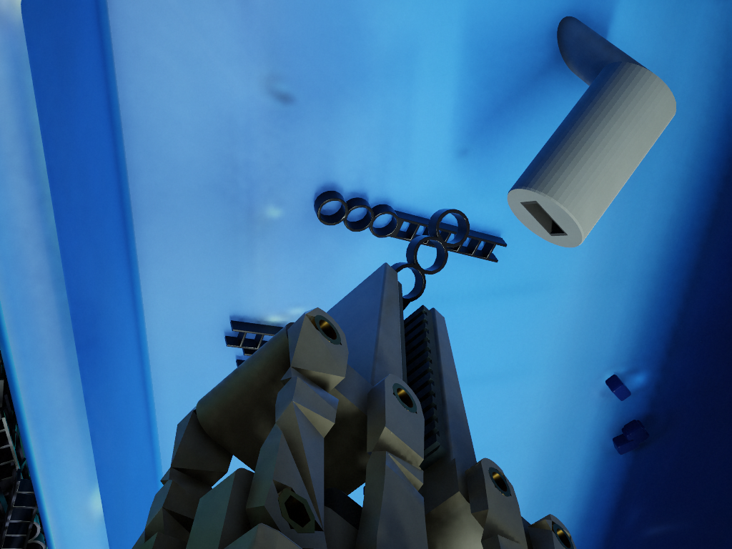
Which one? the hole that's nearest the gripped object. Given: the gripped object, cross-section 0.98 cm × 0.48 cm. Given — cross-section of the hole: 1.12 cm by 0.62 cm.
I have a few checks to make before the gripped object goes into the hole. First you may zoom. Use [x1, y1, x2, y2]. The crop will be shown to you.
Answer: [370, 100, 590, 320]
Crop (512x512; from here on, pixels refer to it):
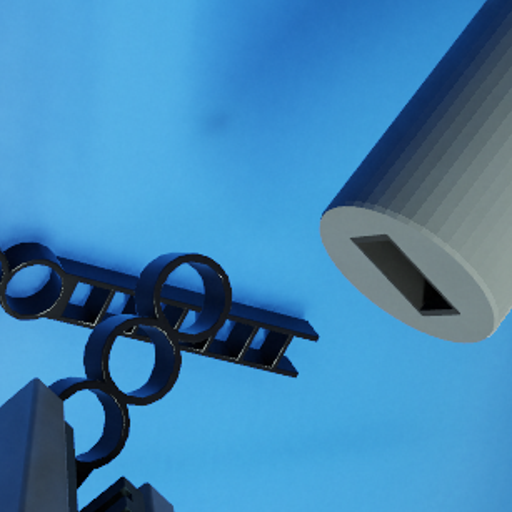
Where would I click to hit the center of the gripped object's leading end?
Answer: (210, 264)
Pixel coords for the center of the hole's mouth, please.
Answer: (405, 276)
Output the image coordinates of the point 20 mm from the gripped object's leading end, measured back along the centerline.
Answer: (98, 401)
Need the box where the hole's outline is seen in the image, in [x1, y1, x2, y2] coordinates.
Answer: [356, 240, 453, 310]
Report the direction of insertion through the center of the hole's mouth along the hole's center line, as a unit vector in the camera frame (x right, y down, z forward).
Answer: [0.60, -0.76, 0.25]
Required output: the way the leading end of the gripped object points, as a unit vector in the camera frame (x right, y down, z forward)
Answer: [0.63, -0.76, 0.17]
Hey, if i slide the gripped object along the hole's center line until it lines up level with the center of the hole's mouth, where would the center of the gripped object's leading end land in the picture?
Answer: (269, 188)
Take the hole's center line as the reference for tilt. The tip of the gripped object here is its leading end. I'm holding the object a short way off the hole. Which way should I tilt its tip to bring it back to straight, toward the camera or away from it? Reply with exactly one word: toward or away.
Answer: away
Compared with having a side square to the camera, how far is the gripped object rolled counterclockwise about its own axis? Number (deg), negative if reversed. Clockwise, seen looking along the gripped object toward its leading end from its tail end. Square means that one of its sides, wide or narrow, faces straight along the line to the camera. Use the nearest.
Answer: -23
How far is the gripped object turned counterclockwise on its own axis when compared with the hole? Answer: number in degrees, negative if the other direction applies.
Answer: -2
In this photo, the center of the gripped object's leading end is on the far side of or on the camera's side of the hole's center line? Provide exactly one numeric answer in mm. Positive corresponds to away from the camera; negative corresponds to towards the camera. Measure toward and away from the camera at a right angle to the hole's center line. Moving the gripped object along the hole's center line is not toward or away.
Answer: 3
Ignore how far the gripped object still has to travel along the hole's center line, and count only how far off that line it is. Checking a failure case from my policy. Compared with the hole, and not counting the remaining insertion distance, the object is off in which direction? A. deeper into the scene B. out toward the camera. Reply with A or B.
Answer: A
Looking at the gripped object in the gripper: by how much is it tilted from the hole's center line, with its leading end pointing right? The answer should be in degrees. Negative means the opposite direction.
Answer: 1
